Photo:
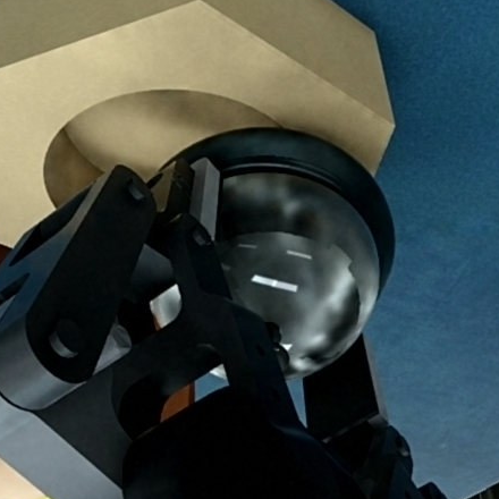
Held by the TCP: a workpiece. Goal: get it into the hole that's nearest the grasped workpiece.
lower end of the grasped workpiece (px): [262, 248]
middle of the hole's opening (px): [180, 188]
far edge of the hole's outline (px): [185, 263]
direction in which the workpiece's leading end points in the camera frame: [-0.07, -0.48, 0.88]
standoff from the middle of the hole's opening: 20.1 mm
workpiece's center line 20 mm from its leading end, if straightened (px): [265, 304]
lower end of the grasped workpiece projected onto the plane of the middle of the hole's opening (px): [260, 198]
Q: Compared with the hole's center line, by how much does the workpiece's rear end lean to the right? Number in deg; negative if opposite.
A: -1
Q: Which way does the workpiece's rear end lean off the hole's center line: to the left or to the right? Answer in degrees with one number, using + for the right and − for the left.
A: -1
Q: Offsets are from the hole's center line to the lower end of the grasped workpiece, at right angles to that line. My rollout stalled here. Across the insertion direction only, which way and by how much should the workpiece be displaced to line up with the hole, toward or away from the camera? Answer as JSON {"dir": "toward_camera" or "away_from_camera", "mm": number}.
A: {"dir": "toward_camera", "mm": 4.8}
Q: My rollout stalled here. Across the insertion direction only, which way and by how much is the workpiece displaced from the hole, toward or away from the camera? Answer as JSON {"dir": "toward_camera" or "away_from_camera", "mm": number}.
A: {"dir": "away_from_camera", "mm": 4.8}
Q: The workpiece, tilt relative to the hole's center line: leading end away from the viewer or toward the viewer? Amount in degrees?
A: 22° away
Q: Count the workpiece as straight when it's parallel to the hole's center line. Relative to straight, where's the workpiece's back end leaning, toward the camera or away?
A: It's leaning toward the camera.
